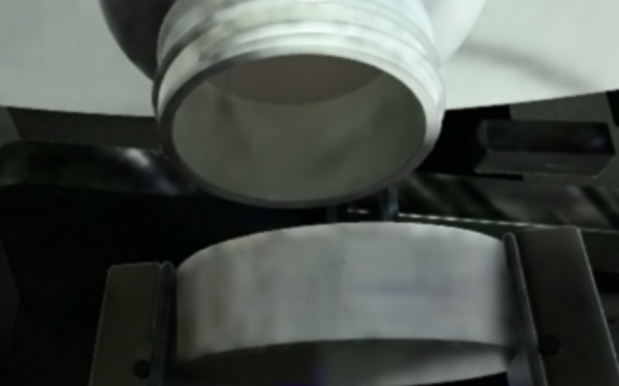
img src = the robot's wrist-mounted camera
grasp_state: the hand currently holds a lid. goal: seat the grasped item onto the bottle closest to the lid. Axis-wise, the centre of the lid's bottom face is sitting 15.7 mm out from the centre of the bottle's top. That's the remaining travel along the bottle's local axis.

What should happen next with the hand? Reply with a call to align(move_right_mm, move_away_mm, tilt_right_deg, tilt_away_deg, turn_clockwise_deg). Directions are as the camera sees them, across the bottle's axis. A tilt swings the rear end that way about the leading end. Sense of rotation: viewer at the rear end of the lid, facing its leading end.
align(-4.5, -6.4, 0, -11, 0)
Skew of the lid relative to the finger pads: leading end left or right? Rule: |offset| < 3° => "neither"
neither
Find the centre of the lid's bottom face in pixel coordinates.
[342, 274]
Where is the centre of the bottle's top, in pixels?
[297, 138]
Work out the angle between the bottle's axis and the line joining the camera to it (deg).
55°
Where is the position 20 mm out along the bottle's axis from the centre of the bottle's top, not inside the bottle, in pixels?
[303, 286]
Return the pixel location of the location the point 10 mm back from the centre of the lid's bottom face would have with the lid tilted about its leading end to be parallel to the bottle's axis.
[348, 355]
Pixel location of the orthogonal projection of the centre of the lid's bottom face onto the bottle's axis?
[302, 251]
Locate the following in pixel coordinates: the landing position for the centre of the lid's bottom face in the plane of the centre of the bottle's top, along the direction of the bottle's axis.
[334, 165]
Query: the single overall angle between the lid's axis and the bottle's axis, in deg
11°
